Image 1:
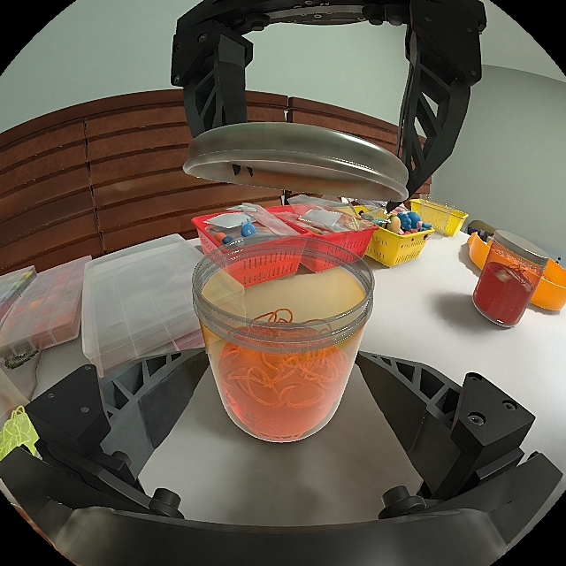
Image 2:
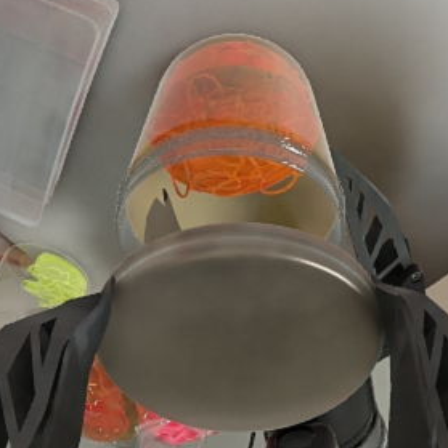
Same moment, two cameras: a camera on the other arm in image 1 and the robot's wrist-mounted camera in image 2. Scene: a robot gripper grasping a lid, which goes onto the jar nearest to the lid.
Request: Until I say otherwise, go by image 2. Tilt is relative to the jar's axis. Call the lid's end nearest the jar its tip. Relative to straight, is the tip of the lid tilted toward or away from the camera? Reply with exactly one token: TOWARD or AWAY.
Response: AWAY
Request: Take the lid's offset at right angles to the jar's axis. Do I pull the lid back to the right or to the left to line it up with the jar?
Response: left
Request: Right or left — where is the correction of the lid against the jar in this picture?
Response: Left
